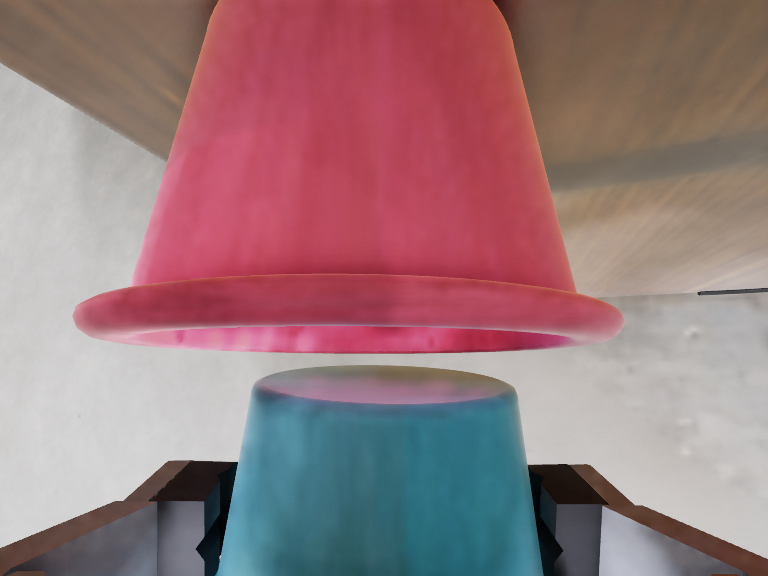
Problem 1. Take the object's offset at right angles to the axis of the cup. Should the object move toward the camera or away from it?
toward
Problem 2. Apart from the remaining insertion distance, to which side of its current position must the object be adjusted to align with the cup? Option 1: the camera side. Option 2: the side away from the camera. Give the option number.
1
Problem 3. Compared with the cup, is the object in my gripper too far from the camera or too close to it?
It's too far from the camera.
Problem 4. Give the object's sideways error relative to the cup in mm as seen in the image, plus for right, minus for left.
+4.5 mm
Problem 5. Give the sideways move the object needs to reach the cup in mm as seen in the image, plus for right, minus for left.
-4.5 mm
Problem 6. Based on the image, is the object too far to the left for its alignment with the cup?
No
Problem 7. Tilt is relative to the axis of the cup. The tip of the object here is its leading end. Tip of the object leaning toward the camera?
Yes
